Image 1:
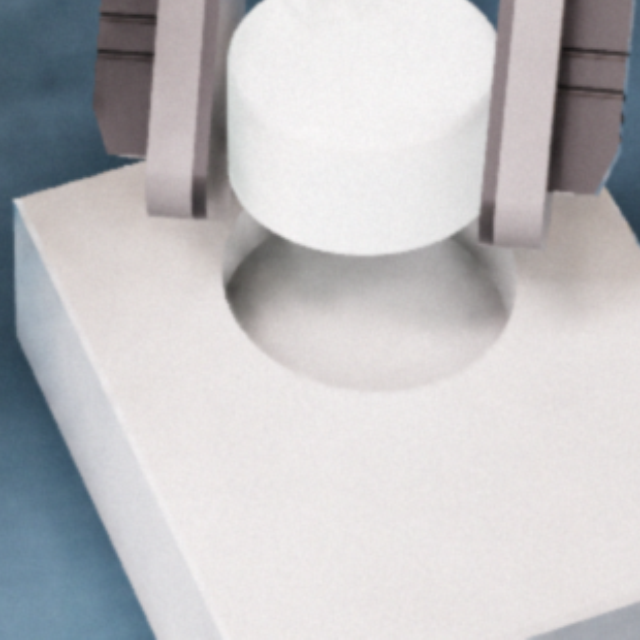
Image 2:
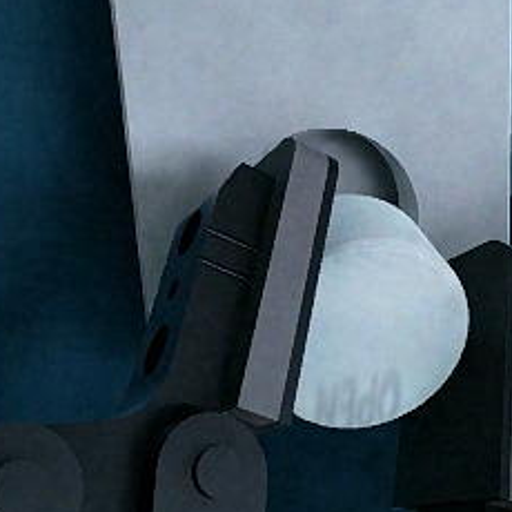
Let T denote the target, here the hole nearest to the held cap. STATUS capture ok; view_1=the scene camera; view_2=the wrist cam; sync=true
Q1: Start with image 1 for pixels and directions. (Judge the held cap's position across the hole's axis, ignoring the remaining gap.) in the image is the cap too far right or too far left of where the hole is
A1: too far left

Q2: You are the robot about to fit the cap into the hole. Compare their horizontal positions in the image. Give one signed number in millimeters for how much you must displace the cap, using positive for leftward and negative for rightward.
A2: -1.8 mm

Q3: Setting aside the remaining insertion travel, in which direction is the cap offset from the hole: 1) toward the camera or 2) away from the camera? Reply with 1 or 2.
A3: 2

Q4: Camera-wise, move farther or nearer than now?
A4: Nearer

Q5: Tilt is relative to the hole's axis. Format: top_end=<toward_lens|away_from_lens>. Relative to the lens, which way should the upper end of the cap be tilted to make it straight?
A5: top_end=toward_lens

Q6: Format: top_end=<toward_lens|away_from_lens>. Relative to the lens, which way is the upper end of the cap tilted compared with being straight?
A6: top_end=away_from_lens

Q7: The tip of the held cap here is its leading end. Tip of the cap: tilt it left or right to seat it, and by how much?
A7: Left by 4°

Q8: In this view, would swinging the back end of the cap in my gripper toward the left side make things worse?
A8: Yes

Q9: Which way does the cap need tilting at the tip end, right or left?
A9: Left
